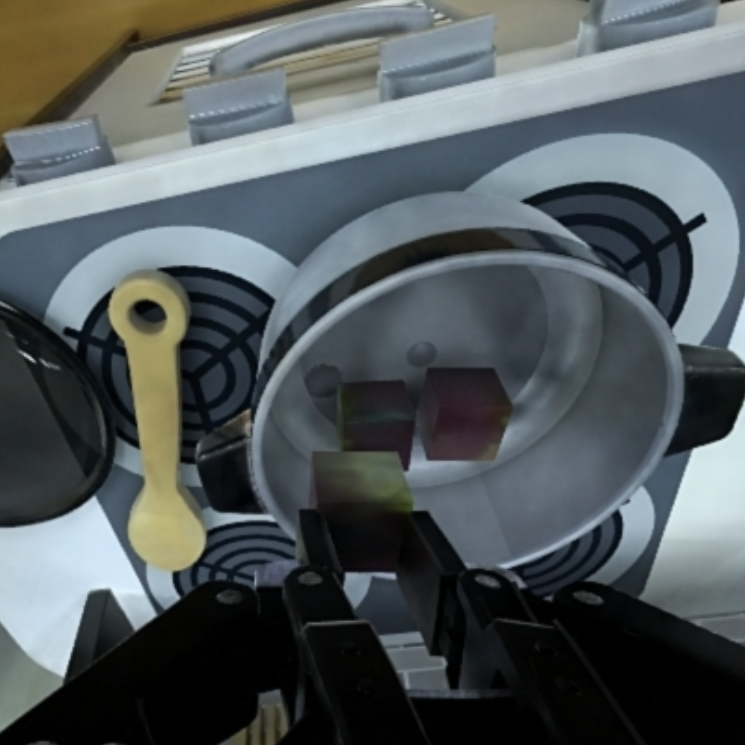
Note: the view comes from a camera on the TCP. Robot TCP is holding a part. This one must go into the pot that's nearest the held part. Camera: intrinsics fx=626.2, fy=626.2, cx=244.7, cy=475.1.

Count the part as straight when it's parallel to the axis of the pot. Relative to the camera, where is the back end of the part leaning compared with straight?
Toward the camera
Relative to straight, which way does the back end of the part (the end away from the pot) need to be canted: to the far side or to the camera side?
Far side
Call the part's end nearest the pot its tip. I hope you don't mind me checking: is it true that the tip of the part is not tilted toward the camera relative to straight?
Yes
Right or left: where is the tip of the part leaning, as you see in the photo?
left
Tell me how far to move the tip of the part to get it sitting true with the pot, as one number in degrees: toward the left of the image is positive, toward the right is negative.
-2°
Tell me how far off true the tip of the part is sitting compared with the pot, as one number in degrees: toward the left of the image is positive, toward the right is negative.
2°
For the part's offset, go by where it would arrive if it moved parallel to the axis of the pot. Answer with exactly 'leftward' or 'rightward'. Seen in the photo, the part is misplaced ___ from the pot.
leftward
